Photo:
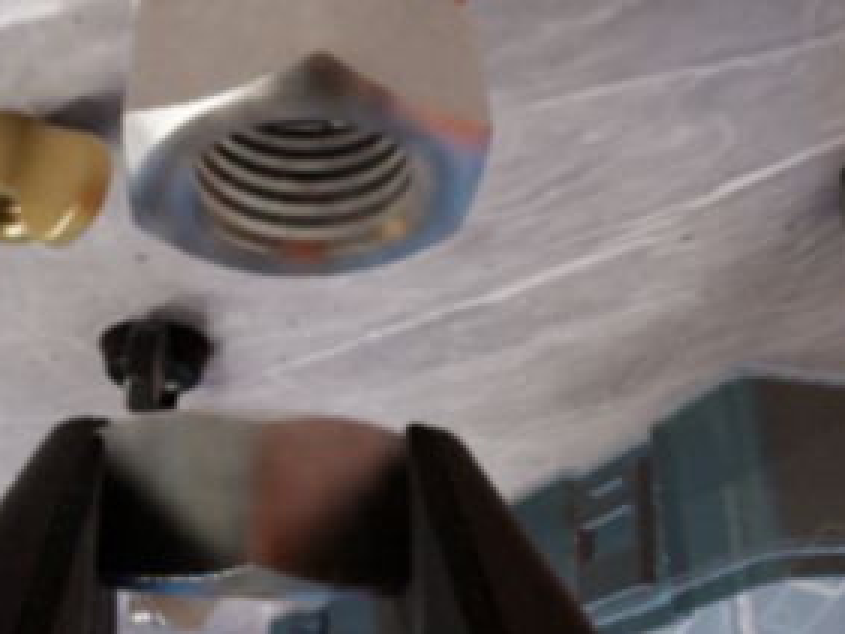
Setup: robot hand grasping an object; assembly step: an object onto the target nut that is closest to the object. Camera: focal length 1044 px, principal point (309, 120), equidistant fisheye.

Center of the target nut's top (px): (301, 198)
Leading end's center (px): (256, 438)
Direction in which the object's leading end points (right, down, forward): [0.02, -0.88, 0.47]
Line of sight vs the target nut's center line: 57°
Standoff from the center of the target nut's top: 10 mm
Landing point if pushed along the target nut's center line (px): (258, 314)
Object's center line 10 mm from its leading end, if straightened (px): (253, 567)

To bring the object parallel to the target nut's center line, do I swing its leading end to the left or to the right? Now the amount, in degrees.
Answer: Left, 1°

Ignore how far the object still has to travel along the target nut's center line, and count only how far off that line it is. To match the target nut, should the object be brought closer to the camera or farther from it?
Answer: Closer

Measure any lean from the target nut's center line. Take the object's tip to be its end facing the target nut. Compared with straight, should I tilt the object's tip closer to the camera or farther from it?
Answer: Farther from the camera.

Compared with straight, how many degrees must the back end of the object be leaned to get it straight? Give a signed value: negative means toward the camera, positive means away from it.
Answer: -10°
